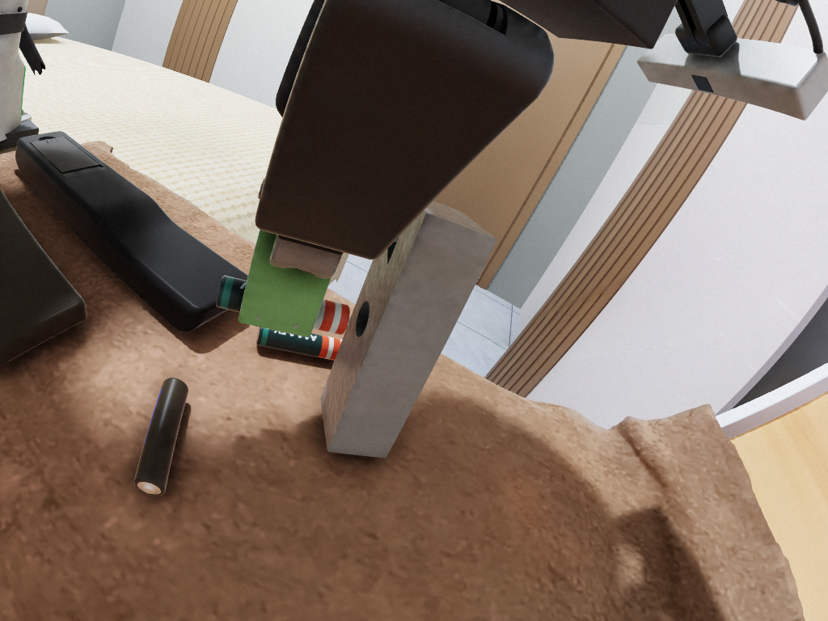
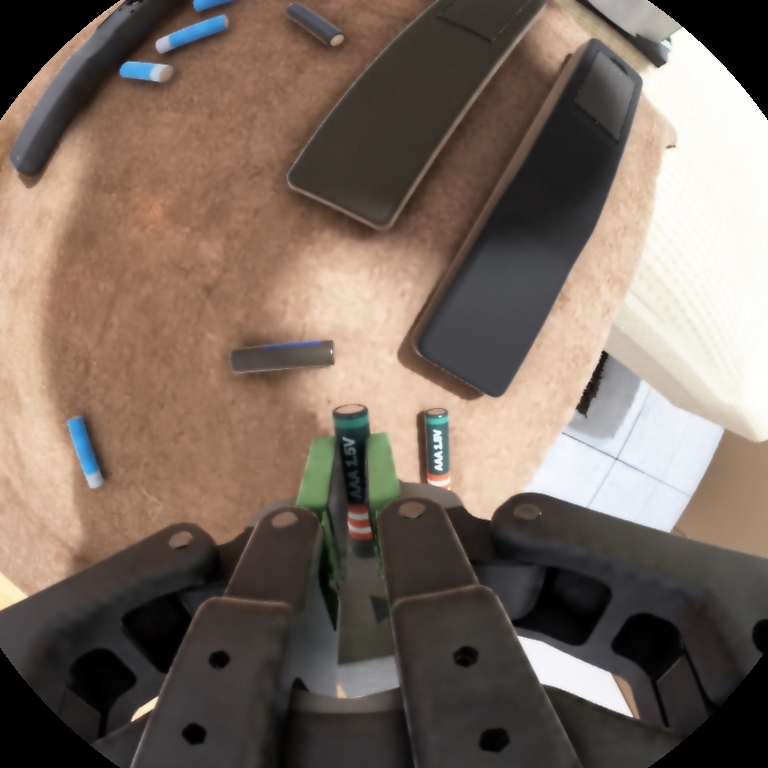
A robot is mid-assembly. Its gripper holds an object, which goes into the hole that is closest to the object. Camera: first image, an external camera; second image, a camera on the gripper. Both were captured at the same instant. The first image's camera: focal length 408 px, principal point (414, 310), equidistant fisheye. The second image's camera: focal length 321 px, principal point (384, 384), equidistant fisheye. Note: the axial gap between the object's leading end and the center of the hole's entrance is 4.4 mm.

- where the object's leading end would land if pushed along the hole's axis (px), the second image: (366, 542)
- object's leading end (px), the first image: (348, 320)
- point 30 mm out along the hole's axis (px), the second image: (357, 471)

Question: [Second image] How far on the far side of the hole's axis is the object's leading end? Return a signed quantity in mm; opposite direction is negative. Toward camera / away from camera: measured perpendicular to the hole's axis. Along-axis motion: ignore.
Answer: 2.0

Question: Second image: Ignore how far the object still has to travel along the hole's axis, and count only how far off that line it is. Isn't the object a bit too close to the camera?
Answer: No
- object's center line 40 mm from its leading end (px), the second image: (351, 422)
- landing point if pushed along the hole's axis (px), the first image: (360, 323)
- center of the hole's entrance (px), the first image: (362, 318)
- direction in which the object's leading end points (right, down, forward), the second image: [0.08, 0.97, 0.23]
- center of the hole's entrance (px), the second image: (367, 545)
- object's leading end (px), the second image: (365, 532)
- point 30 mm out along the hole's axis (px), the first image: (276, 298)
